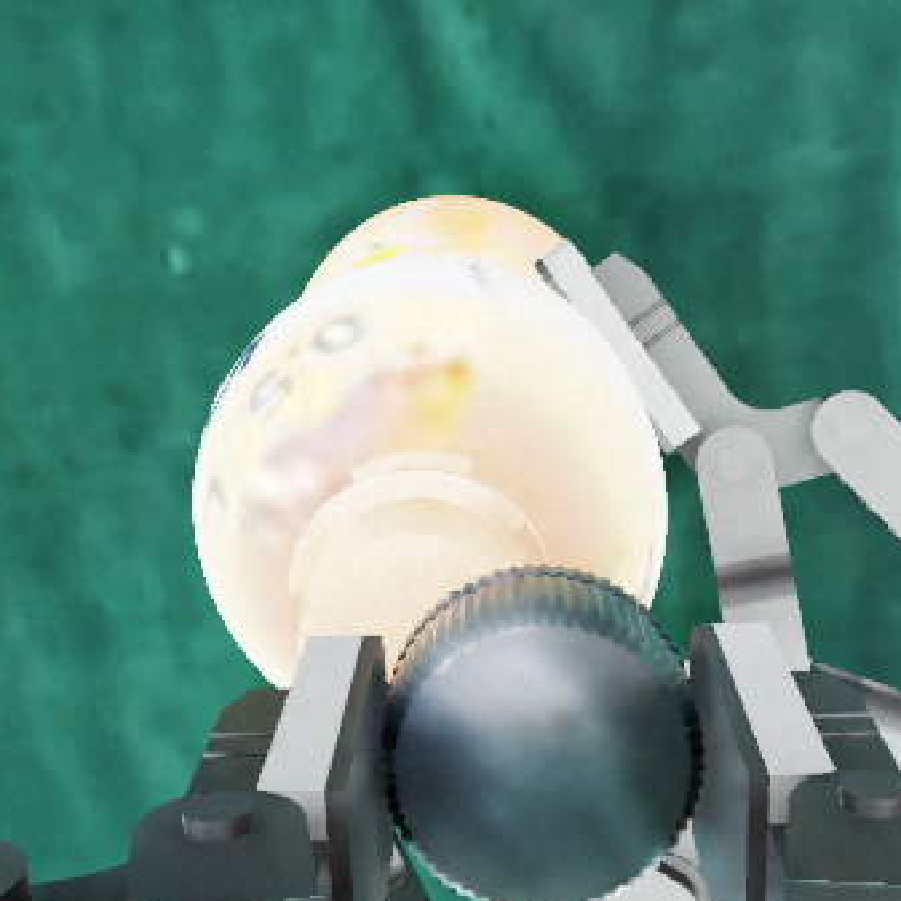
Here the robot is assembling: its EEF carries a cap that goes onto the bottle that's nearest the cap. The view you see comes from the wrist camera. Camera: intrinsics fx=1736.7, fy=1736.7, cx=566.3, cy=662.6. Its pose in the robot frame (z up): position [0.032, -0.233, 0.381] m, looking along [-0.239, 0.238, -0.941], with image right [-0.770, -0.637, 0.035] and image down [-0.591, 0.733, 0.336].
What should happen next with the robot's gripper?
Swing the cap's rear end 4.2 deg to the far side, pivoting on its leading end. Move the cap 13 mm left. Then slide it straight on.
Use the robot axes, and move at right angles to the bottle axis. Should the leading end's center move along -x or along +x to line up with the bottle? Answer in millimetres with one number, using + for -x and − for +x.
-11
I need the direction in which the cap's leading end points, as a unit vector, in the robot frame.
[-0.04, 0.06, -1.00]
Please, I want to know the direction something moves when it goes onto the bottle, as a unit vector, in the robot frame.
[0.00, 0.00, -1.00]
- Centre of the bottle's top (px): (414, 644)
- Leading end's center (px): (539, 713)
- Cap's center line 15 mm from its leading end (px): (542, 762)
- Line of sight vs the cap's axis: 17.2 deg
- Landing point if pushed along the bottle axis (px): (535, 651)
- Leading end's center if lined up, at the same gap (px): (405, 705)
